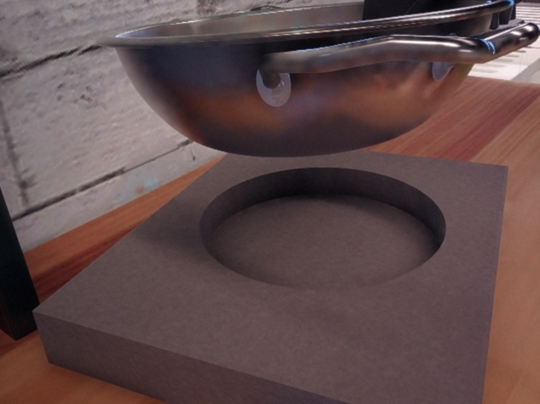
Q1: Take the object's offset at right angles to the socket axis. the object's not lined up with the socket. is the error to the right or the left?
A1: to the left
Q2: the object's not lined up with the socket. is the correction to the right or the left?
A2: to the right
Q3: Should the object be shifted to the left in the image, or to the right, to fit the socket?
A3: It should be shifted to the right.
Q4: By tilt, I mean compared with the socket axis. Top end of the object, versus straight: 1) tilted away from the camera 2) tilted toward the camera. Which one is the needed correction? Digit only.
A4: 2
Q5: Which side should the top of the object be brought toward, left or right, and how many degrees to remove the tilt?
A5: Right, 2.3°
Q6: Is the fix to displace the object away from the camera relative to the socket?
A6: Yes
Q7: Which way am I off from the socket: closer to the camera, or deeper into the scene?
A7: Closer to the camera.
